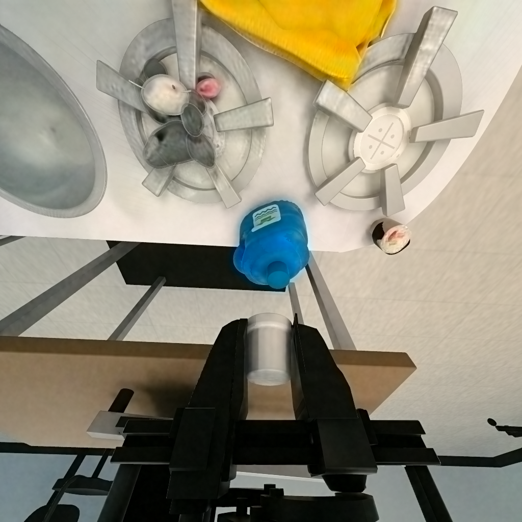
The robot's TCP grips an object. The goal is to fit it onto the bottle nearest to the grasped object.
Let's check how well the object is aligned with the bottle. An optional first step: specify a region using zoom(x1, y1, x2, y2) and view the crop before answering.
zoom(200, 250, 360, 410)
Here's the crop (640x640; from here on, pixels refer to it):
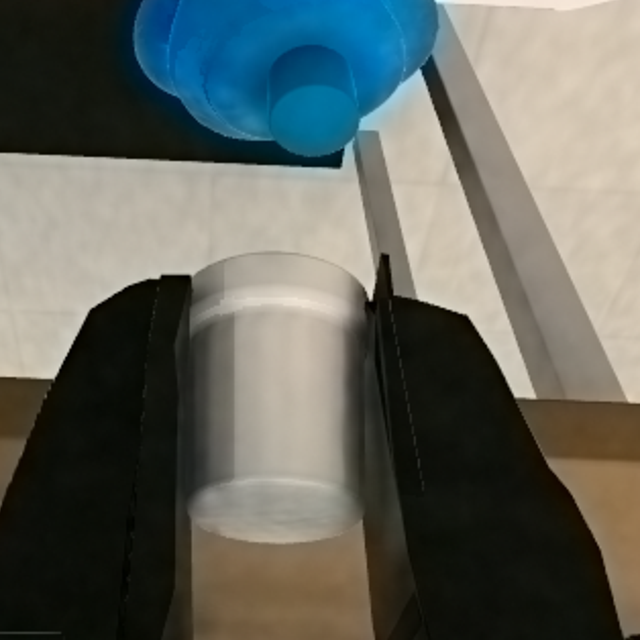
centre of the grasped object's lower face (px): (273, 304)
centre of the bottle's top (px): (314, 123)
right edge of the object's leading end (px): (369, 302)
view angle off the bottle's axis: 39°
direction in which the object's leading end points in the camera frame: [0.02, -0.64, 0.77]
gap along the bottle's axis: 32.9 mm
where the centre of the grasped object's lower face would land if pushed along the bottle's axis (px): (268, 141)
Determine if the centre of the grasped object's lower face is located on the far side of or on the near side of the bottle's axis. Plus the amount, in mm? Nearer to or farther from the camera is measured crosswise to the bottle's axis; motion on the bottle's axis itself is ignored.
far side, 3.3 mm
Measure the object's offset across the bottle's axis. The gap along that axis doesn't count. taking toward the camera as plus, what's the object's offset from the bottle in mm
-3.3 mm
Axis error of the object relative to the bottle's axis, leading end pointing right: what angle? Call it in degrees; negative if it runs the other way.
1
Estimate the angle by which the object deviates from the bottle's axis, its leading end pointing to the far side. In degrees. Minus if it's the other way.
-7
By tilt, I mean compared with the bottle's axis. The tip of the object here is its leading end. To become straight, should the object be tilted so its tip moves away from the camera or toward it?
It should be tilted so its tip moves away from the camera.
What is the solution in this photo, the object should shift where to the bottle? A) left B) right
B
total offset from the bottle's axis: 8.5 mm
